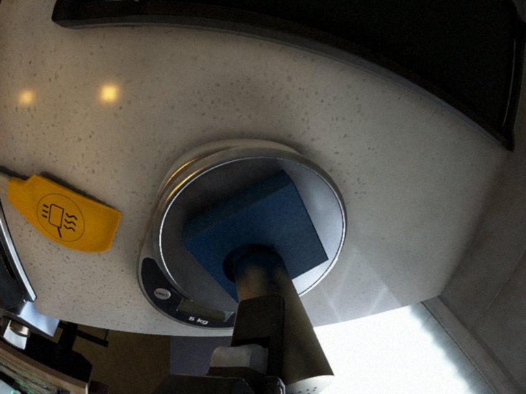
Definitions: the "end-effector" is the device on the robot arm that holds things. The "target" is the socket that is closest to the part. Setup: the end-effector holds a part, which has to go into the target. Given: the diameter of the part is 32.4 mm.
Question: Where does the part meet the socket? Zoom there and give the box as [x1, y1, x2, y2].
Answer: [150, 184, 360, 394]
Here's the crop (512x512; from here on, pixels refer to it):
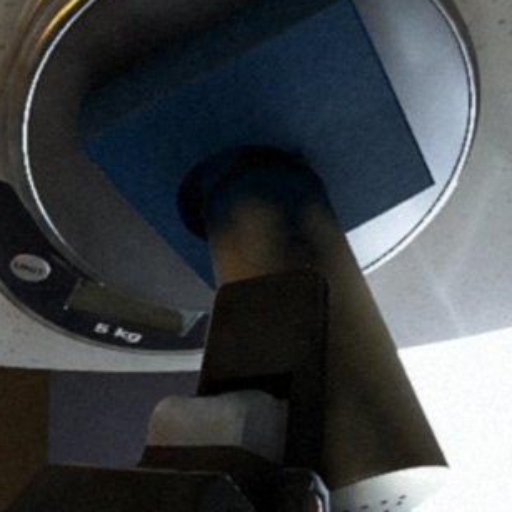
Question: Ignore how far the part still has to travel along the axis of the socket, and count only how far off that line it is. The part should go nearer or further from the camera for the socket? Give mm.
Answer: Nearer, 2.5 mm.
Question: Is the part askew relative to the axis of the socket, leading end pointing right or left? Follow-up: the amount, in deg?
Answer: 0 degrees
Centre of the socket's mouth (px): (243, 199)
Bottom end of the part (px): (265, 207)
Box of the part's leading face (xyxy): [202, 157, 326, 252]
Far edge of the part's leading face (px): (276, 249)
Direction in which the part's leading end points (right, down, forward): [-0.21, -0.41, 0.89]
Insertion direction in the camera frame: [-0.21, -0.42, 0.88]
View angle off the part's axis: 43 degrees
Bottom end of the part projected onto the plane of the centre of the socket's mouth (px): (263, 201)
